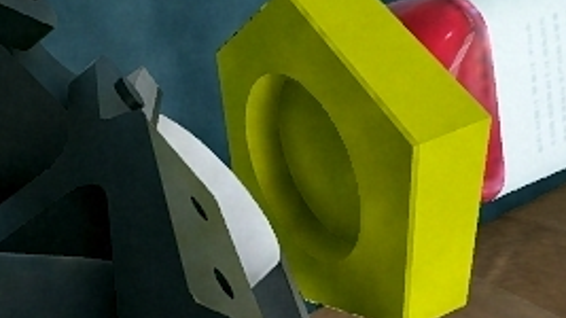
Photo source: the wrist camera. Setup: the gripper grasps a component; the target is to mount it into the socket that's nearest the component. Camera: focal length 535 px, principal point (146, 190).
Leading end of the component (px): (203, 190)
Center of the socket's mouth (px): (294, 169)
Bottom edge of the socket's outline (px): (331, 262)
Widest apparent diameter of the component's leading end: 204 px
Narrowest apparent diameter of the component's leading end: 57 px
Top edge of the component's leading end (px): (137, 114)
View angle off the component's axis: 74°
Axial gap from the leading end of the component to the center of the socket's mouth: 21 mm
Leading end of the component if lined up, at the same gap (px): (207, 202)
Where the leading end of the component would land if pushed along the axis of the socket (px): (290, 158)
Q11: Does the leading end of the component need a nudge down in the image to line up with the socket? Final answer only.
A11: Yes
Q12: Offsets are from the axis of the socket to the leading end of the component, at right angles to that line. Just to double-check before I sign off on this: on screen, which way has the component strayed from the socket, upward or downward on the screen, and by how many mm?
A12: Upward, 3 mm
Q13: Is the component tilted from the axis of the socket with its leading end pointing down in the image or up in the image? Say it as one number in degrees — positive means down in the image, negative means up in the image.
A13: -21
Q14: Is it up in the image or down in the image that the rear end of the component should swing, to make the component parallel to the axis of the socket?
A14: Up
